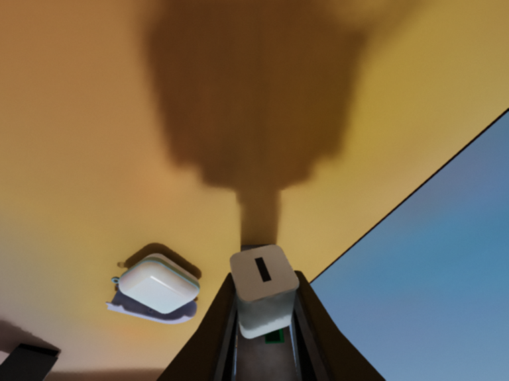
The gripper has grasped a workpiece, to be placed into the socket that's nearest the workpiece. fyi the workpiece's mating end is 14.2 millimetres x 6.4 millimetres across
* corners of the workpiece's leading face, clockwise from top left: (252, 310), (261, 308), (269, 334), (260, 337)
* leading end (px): (260, 322)
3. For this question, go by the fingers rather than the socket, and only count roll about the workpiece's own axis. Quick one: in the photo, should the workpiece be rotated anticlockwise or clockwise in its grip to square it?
It should be rotated clockwise in its grip.
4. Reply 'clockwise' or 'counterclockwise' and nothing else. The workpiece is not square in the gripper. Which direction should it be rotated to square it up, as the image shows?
clockwise
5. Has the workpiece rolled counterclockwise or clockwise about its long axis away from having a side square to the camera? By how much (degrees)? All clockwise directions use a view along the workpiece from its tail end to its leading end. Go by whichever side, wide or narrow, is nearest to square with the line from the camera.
counterclockwise, 20°
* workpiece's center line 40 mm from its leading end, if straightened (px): (261, 274)
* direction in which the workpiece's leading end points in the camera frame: [0.00, 0.86, 0.51]
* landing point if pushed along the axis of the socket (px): (260, 323)
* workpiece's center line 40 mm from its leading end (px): (262, 274)
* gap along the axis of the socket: 1.0 mm
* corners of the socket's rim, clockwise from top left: (263, 308), (279, 308), (283, 340), (266, 341)
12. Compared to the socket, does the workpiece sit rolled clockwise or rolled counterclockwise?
counterclockwise
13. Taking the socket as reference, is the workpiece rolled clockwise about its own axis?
no
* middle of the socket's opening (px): (273, 323)
